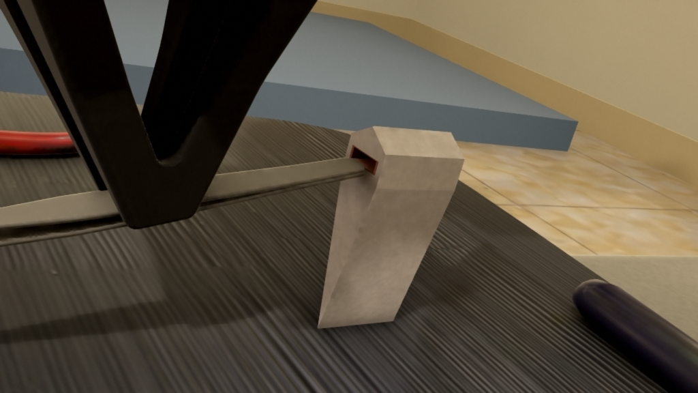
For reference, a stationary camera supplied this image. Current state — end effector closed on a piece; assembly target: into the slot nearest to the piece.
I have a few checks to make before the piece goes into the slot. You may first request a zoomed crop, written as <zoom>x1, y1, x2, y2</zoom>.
<zoom>250, 80, 400, 230</zoom>
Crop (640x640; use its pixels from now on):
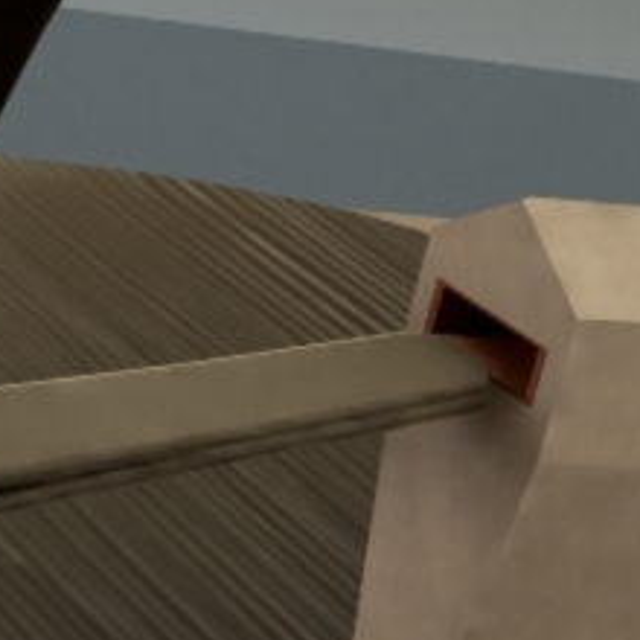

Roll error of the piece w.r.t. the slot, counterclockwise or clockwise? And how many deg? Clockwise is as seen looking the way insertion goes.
clockwise, 1°

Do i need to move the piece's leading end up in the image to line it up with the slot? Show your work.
Leading end at (467, 367), slot at (483, 341)
Gap along the axis ≈ 0.6 mm
Pushed straight in, it lands at (475, 367)
Its miss has a component of 26.6 px down in the image
Scale that way ≈ 17.07 px/mm
Offset = 26.6 / 17.07 = 1.6 mm
Answer: yes

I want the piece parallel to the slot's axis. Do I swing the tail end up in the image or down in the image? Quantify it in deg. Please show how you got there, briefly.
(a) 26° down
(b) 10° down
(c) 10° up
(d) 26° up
Leading end at (467, 367)
20 mm back along its center line: (178, 417)
If it were straight, that would be at (176, 354)
The difference has a component of 62.6 px down in the image
At about 18.11 px/mm, that's 62.6 / 18.11 = 3.5 mm
Its tail end leans asin(3.5 / 20) = 10° that way, so its leading end points up in the image
Answer: c

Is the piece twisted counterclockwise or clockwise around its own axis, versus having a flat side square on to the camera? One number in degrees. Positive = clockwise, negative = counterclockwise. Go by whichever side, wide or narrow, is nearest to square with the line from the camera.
+29

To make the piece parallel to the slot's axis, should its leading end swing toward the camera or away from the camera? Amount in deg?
0°

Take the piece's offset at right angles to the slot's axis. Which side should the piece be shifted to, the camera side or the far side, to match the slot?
The camera side, 0.6 mm.

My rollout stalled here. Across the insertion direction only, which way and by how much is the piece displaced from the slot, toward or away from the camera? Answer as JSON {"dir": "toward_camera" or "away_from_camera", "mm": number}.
{"dir": "away_from_camera", "mm": 0.6}

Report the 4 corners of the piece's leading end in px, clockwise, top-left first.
(430, 327), (509, 378), (504, 408), (426, 356)

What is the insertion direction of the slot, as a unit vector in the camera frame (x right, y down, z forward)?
[0.81, 0.01, 0.59]

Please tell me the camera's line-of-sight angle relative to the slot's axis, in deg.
53°

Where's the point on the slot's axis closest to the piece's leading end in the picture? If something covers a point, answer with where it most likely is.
(475, 340)
